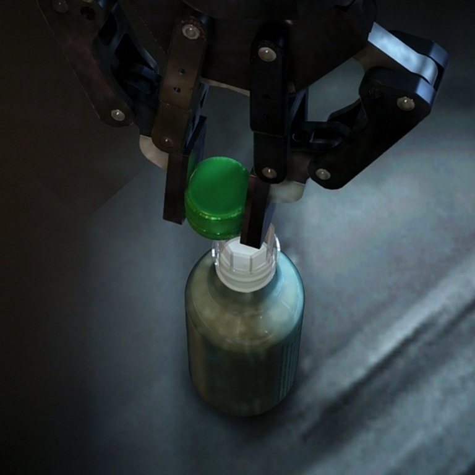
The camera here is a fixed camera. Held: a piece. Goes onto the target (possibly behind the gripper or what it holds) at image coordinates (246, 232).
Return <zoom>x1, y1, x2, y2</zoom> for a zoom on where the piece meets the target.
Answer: <zoom>140, 130, 310, 300</zoom>
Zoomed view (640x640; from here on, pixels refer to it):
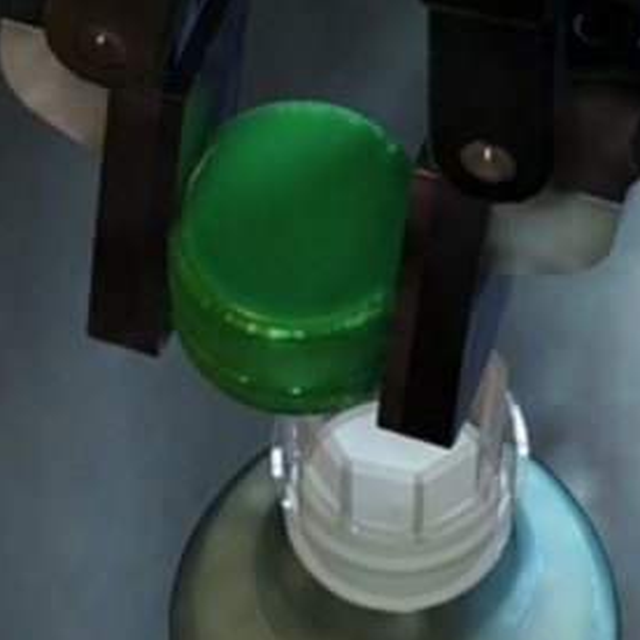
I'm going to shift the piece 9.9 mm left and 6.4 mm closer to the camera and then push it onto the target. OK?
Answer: No. That move goes the wrong way. Shift the piece 9.9 mm right and 6.4 mm closer to the camera. Then guide it straight on.
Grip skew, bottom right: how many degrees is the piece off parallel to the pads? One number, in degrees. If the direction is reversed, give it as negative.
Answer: -1
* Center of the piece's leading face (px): [300, 296]
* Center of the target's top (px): [401, 386]
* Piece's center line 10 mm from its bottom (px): [299, 256]
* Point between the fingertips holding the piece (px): [300, 324]
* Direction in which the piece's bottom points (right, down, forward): [0.00, 0.37, 0.93]
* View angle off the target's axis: 22°
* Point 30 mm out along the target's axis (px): [404, 264]
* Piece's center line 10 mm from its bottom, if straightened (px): [299, 255]
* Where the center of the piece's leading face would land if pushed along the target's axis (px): [300, 324]
